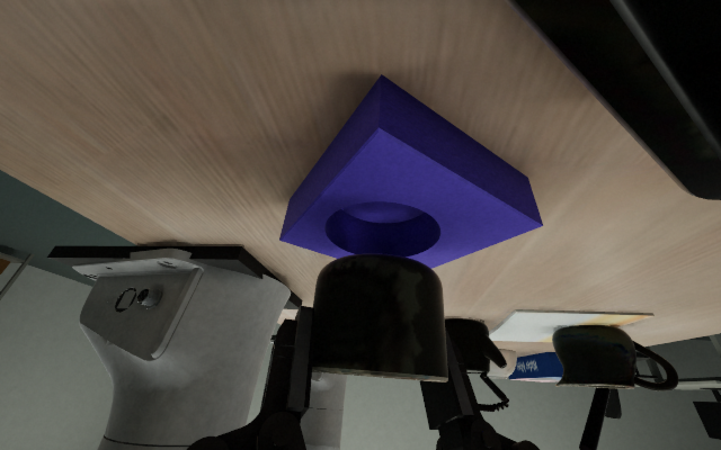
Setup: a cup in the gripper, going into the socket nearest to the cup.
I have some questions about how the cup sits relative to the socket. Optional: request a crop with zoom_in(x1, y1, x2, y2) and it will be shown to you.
zoom_in(240, 100, 570, 430)
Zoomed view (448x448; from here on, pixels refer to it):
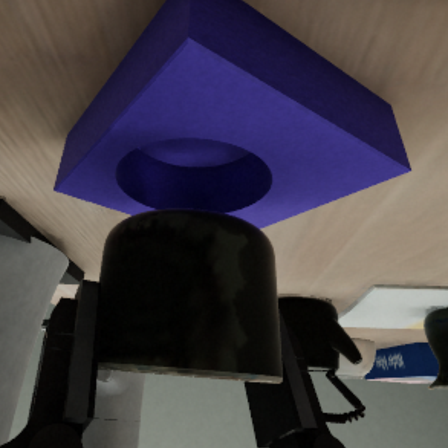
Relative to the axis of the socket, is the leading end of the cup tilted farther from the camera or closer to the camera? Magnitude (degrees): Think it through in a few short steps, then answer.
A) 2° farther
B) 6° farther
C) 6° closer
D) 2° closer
If it were straight, the cup would be seen about 69° from end-on
It's seen about 71° from end-on
Its tail end leans 71 - 69 = 2° farther from the camera, so its leading end points closer to the camera
=> D
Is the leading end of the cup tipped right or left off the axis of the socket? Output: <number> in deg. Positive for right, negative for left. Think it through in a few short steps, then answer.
Leading end at (188, 234)
30 mm back along its center line: (185, 325)
If it were straight, that would be at (185, 325)
The difference has a component of 0.0 px left
At about 3.19 px/mm, that's 0.0 / 3.19 = 0.0 mm
Its tail end leans asin(0.0 / 30) = 0° that way
=> 0
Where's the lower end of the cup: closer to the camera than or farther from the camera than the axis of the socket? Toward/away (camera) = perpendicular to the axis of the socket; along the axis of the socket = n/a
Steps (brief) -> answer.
Leading end at (188, 234), socket at (192, 183)
Gap along the axis ≈ 23.2 mm
Pushed straight in, it lands at (191, 178)
Its miss has a component of 5.4 px closer to the camera
Scale that way ≈ 1.25 px/mm
Offset = 5.4 / 1.25 = 4.3 mm
=> Closer
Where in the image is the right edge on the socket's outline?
(271, 186)
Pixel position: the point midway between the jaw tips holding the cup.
(176, 314)
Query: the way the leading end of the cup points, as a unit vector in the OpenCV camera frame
[0.07, -0.87, 0.48]
